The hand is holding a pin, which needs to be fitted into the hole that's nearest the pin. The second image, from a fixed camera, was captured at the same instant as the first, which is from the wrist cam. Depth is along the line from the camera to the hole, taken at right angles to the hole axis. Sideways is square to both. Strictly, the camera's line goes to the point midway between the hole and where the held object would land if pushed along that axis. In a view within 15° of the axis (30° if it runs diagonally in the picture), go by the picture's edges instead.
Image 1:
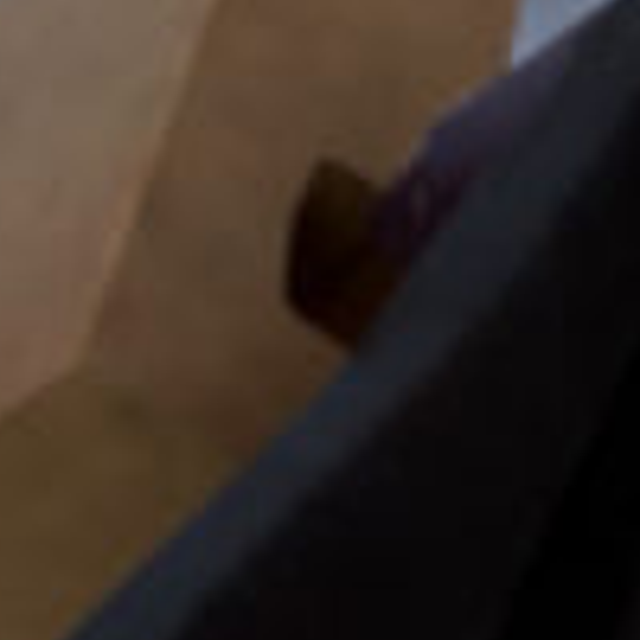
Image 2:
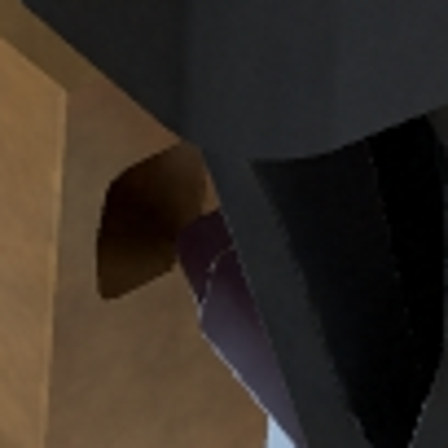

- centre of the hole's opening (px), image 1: [359, 262]
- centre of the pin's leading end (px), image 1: [397, 242]
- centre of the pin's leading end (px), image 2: [204, 232]
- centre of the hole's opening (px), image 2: [151, 219]
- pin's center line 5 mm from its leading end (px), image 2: [243, 280]
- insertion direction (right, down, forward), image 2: [-0.62, -0.53, 0.58]
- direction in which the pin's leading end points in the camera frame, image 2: [-0.54, -0.67, 0.51]
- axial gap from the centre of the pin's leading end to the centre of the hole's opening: 4.8 mm
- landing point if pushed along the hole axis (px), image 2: [161, 197]
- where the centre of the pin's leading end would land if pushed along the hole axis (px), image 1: [344, 277]

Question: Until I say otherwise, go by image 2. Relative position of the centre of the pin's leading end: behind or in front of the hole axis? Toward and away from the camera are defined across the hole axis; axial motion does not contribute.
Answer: in front

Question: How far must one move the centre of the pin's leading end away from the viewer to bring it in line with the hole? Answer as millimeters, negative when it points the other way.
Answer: 0.9

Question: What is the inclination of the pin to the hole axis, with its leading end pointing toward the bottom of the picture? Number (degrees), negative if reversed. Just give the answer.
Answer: -9.4

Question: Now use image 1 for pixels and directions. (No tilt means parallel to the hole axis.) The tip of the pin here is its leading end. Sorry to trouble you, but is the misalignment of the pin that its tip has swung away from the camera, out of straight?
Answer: No
